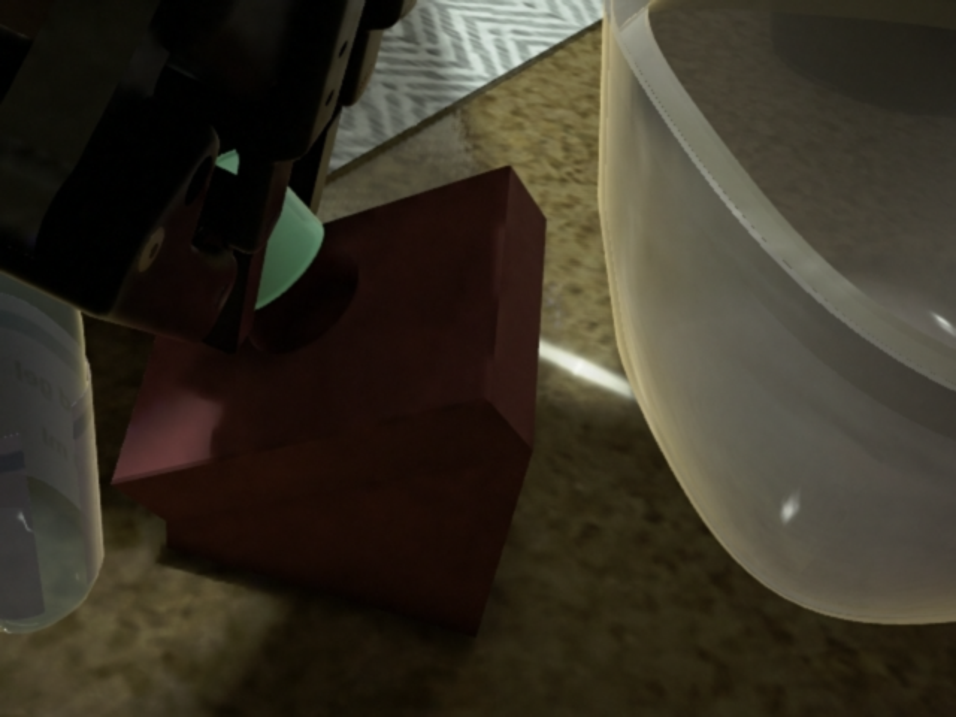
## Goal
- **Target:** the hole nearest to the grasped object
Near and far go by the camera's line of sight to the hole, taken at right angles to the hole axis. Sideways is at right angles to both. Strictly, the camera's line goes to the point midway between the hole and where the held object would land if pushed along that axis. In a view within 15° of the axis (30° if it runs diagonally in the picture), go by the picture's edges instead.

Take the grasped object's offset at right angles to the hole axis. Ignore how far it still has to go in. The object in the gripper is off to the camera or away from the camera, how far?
Away from the camera, 3 mm.
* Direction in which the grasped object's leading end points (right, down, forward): [0.57, 0.63, 0.53]
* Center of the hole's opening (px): [301, 297]
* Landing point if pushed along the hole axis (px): [297, 288]

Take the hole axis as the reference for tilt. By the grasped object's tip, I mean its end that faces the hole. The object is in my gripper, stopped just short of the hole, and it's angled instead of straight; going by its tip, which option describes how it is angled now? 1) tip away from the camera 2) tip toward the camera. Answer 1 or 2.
2

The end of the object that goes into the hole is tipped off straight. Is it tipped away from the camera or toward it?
toward
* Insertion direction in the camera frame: [0.46, 0.54, 0.70]
